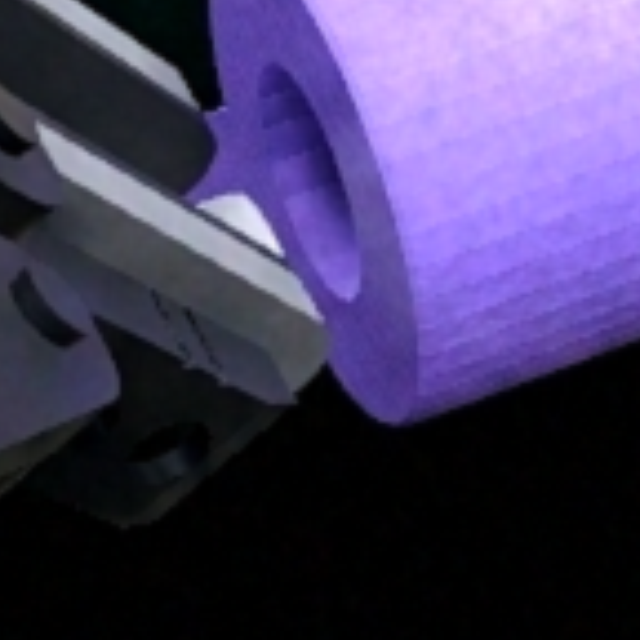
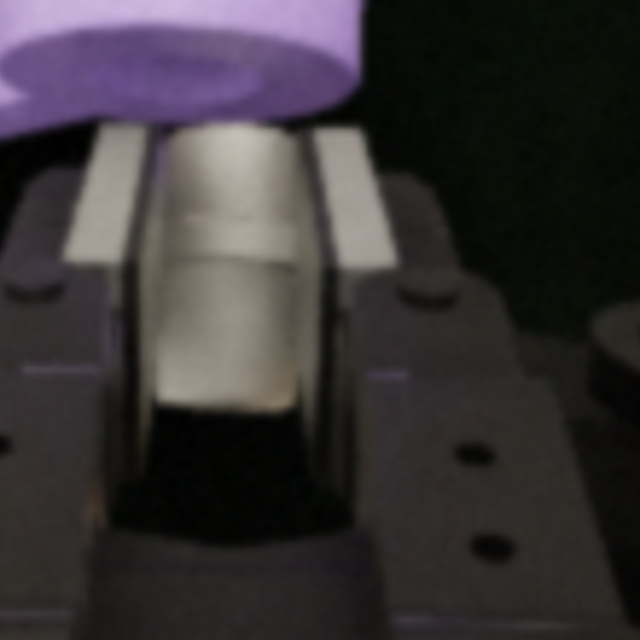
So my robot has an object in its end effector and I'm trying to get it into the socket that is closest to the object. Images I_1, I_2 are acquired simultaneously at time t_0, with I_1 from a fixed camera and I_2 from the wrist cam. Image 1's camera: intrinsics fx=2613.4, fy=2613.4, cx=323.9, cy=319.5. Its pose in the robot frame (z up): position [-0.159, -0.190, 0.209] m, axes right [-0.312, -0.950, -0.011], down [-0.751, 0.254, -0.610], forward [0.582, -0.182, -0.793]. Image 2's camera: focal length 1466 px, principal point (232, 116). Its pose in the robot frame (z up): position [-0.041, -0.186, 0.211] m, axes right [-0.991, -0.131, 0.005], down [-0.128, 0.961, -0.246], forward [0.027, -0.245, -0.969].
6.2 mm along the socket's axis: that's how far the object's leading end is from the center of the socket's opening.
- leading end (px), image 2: (233, 138)
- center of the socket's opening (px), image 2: (176, 80)
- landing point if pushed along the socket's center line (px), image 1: (343, 256)
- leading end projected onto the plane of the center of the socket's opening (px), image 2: (235, 86)
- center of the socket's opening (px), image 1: (308, 182)
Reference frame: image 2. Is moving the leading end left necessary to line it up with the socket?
yes
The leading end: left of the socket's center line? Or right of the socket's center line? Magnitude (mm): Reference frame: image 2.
6.7 mm right
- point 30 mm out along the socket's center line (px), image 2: (166, 346)
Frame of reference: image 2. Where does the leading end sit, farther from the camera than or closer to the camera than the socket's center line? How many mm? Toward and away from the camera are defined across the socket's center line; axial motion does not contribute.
1.7 mm farther
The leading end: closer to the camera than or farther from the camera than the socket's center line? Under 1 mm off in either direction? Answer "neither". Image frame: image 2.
farther
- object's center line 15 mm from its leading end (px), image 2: (229, 269)
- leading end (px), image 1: (271, 282)
